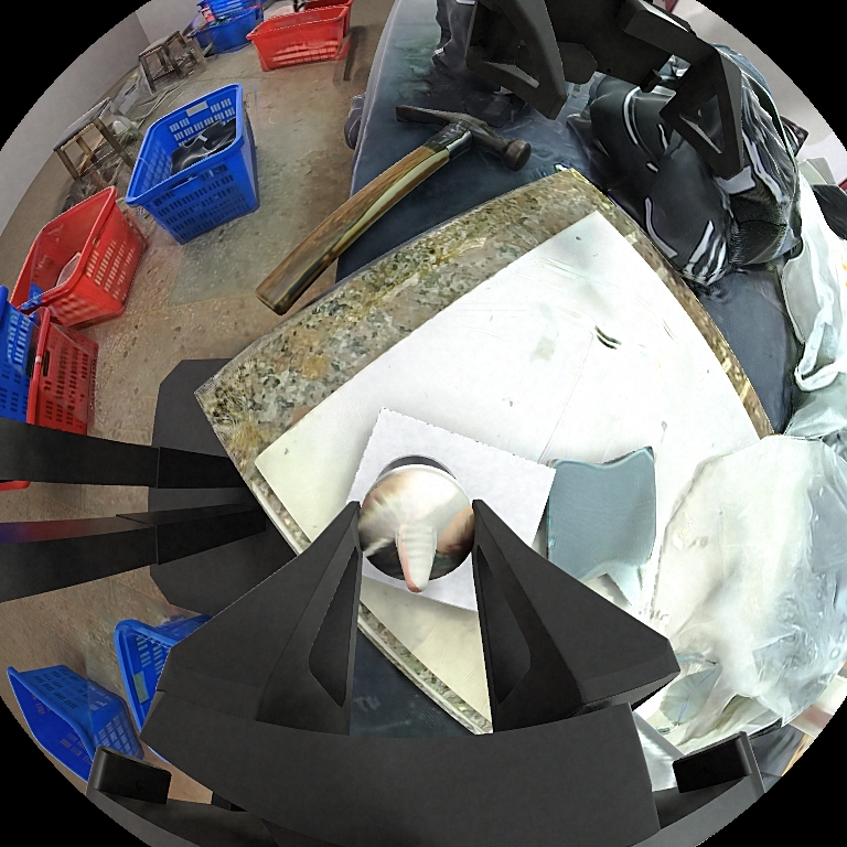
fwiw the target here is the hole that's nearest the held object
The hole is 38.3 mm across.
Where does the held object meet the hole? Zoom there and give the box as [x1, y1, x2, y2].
[300, 410, 530, 640]
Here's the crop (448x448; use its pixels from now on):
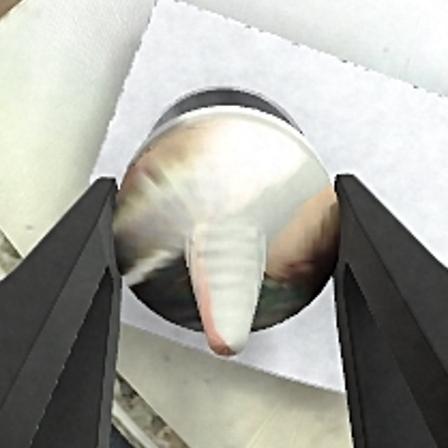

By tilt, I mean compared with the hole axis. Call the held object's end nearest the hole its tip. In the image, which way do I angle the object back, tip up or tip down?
Tip down

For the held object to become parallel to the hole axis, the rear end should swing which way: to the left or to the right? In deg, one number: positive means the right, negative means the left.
+1

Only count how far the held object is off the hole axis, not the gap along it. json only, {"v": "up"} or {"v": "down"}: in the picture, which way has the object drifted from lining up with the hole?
{"v": "down"}

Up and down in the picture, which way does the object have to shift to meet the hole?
Up

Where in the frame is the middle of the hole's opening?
(223, 174)

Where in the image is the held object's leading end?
(226, 206)

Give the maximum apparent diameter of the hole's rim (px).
178

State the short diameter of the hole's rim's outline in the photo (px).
176

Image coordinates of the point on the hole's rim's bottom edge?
(223, 262)

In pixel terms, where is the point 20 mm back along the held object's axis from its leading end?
(226, 260)

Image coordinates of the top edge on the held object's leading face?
(226, 104)

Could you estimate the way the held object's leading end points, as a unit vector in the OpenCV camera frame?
[-0.02, -0.15, 0.99]

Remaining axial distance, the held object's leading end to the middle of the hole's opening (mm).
Unclear from nearly end-on: roughly 23 to 39 mm. A side view would settle it.

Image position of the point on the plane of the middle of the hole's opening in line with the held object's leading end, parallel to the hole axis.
(224, 193)
